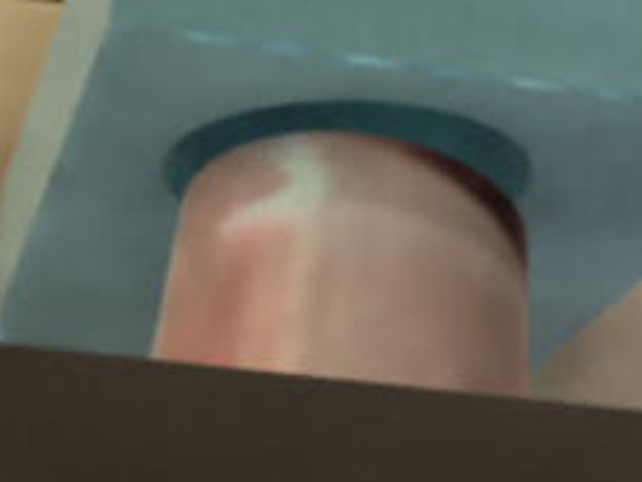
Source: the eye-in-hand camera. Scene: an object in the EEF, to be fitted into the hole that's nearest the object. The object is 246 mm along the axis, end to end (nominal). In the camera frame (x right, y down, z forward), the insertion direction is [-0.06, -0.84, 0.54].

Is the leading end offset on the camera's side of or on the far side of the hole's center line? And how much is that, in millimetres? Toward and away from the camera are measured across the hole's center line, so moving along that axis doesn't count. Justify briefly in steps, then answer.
Leading end at (356,231), hole at (350,176)
Gap along the axis ≈ 7.8 mm
Pushed straight in, it lands at (355,175)
Its miss has a component of 1.2 px towards the camera
Scale that way ≈ 3.31 px/mm
Offset = 1.2 / 3.31 = 0.4 mm
=> Camera's side, 0.4 mm

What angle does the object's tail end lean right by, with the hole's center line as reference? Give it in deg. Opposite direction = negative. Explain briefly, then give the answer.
Leading end at (356,231)
20 mm back along its center line: (342,367)
If it were straight, that would be at (357,385)
The difference has a component of 14.9 px left
At about 8.42 px/mm, that's 14.9 / 8.42 = 1.8 mm
Its tail end leans asin(1.8 / 20) = 5° that way, so its leading end points right
=> -5

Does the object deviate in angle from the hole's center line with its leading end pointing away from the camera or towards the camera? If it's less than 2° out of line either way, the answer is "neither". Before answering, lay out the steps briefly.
If it were straight, the object would be seen about 67° from end-on
It's seen about 52° from end-on
Its tail end leans 67 - 52 = 15° towards the camera, so its leading end points away from the camera
=> Away
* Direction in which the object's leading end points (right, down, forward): [0.02, -0.67, 0.74]
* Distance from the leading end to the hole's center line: 0.8 mm
